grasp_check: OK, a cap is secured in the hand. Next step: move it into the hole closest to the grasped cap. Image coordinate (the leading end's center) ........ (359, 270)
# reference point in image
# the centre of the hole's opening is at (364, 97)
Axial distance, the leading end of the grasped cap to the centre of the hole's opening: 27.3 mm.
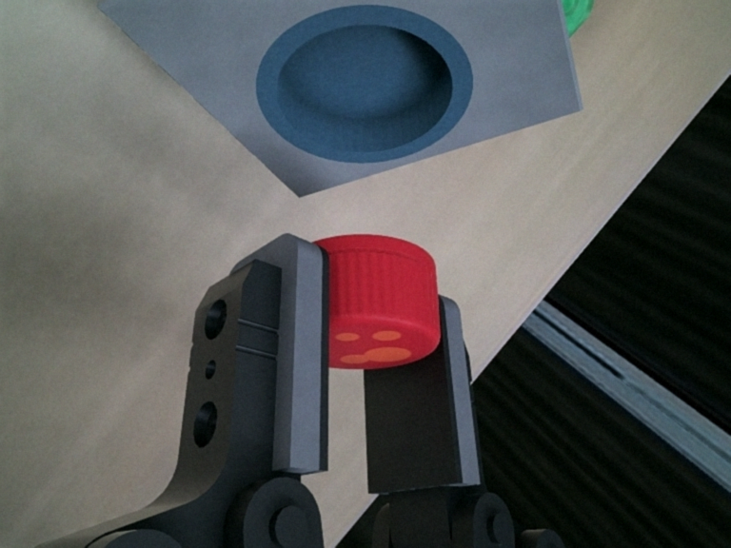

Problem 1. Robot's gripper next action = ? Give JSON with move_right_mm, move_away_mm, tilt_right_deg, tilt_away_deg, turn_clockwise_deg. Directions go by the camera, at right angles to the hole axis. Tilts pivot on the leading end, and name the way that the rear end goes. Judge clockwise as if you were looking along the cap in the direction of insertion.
{"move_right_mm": 2.1, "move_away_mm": -17.7, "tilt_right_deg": 0, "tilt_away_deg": -1, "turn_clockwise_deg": 0}

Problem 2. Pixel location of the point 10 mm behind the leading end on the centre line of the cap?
(360, 319)

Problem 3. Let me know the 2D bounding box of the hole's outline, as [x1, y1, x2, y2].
[276, 25, 452, 152]

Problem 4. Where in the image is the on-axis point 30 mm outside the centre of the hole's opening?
(370, 236)

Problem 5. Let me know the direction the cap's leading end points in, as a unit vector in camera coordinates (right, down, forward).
[-0.02, -0.90, 0.43]

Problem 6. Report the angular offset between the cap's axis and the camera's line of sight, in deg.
64

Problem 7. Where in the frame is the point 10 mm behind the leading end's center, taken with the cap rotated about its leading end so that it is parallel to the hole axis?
(360, 319)

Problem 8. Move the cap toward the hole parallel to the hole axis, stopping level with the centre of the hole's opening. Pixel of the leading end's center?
(356, 156)
